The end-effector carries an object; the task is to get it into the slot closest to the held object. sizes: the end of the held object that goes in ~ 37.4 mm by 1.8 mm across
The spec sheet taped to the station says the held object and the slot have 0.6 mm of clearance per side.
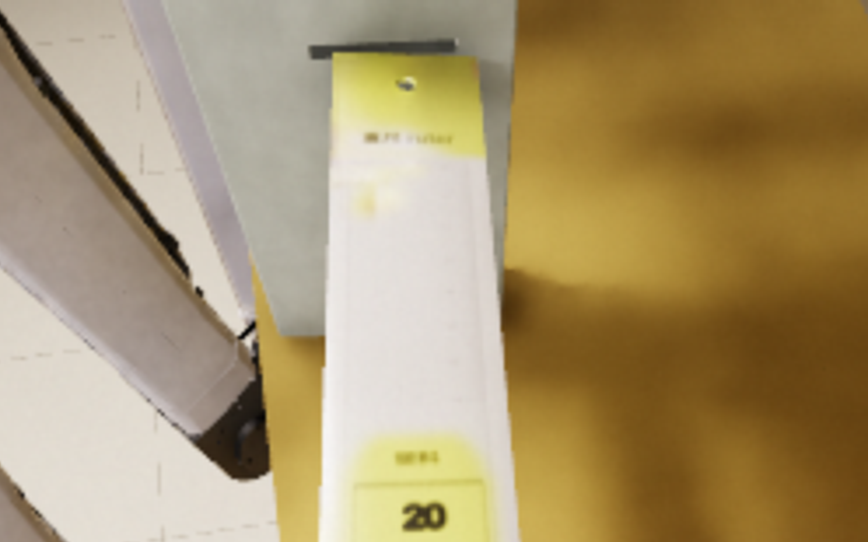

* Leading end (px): (405, 57)
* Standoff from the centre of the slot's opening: 2.7 mm

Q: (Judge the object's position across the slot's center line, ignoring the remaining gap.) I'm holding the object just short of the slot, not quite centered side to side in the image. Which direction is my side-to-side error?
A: Rightward.

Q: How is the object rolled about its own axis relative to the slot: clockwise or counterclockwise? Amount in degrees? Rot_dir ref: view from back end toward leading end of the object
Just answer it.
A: 3° clockwise

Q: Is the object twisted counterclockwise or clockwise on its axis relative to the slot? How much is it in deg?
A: 3° clockwise
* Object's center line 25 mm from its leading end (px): (407, 119)
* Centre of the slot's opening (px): (382, 48)

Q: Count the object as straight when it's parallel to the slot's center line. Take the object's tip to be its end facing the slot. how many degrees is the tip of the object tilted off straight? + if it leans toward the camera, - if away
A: -4°

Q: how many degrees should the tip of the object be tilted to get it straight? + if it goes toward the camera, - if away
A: +4°
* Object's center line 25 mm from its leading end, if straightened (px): (407, 126)
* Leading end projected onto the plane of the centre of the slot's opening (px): (405, 49)
